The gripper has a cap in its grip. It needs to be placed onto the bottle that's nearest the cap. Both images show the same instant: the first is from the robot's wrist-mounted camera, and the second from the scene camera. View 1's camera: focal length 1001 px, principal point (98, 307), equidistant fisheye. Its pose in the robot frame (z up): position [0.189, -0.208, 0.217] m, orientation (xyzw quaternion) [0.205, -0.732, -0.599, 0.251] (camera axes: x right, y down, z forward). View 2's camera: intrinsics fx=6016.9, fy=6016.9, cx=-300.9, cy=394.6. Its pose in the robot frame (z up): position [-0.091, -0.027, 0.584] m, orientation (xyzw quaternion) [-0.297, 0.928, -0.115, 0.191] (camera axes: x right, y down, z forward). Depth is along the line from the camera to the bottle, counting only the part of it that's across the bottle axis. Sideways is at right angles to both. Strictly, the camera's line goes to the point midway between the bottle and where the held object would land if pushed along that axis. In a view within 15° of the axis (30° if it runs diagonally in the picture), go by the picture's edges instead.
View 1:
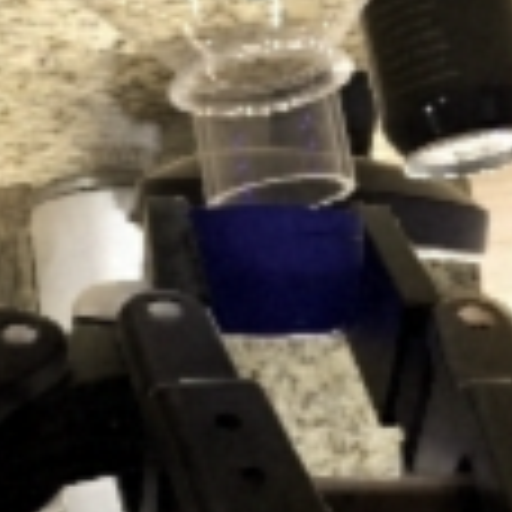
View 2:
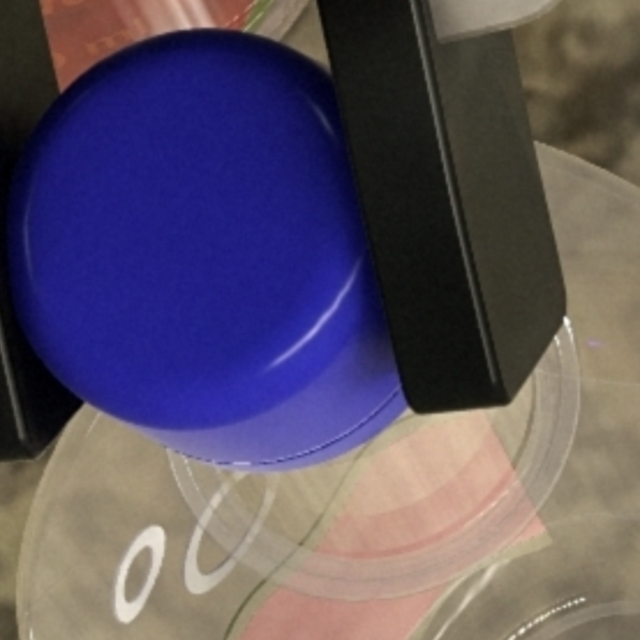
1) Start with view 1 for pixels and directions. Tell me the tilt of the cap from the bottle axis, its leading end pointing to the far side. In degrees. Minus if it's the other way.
-7

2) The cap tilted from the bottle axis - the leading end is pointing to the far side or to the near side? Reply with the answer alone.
Near side

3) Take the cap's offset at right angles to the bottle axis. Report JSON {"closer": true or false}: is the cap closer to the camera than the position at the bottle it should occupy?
{"closer": true}

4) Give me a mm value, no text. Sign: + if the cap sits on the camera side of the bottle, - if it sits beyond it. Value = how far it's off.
2.2
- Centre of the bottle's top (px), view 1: (281, 197)
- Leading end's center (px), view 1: (272, 214)
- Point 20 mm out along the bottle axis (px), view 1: (300, 314)
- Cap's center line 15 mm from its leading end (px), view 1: (270, 305)
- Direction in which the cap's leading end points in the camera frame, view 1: [0.03, -1.00, 0.00]
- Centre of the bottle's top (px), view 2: (315, 304)
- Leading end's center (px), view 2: (273, 270)
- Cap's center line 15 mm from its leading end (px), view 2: (201, 232)
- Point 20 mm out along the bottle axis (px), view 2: (260, 207)
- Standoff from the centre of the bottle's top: 3.1 mm
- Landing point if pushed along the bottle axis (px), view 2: (282, 285)
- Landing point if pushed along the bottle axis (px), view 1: (269, 196)

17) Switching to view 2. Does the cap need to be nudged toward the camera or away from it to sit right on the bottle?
Toward it

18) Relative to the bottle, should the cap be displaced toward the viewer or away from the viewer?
Toward the viewer
